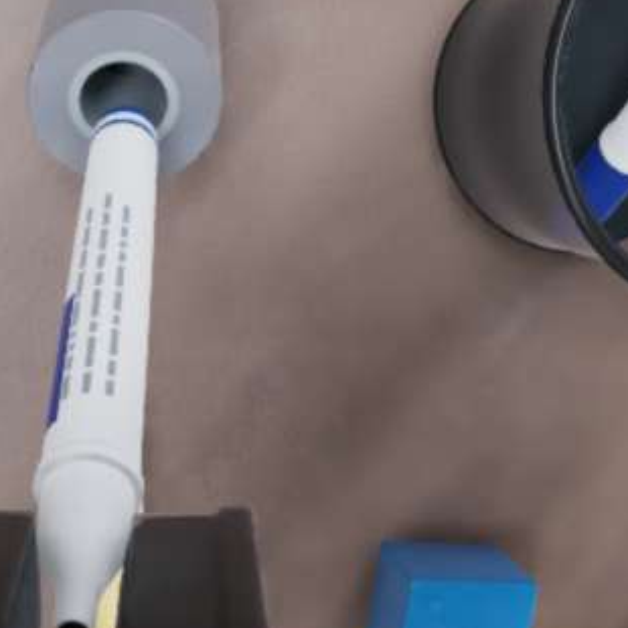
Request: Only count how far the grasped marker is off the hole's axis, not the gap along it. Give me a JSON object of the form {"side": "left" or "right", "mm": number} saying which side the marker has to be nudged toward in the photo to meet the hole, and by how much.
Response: {"side": "left", "mm": 1.0}
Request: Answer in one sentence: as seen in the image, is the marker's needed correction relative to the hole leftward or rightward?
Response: Its needed correction is leftward.
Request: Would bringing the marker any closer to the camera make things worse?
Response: No
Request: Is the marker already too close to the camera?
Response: No
